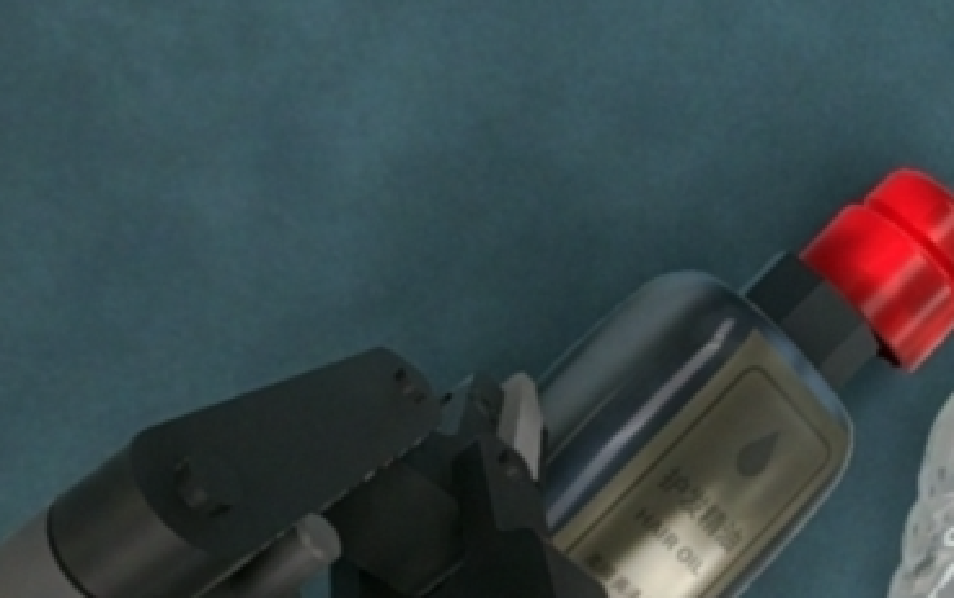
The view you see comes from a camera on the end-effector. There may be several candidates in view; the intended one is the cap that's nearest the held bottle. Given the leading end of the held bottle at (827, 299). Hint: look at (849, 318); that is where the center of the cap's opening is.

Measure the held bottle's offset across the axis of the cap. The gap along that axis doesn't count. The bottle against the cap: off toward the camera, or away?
toward the camera
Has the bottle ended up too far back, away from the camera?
No
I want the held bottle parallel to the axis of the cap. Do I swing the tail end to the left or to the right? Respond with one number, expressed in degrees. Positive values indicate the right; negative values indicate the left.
0.6
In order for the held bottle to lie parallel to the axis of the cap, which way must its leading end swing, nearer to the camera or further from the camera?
nearer
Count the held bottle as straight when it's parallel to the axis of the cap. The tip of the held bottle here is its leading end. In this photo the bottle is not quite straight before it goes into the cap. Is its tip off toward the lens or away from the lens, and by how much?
Away from the lens, 4.1°
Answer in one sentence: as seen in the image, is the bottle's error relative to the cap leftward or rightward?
Its error is leftward.
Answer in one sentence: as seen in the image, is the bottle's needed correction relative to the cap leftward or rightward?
Its needed correction is rightward.
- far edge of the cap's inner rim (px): (843, 324)
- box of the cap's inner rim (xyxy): [798, 269, 901, 368]
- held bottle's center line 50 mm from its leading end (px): (630, 499)
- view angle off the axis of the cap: 82.5°
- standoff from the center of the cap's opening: 1.9 mm
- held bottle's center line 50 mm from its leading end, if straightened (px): (634, 500)
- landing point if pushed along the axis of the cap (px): (834, 292)
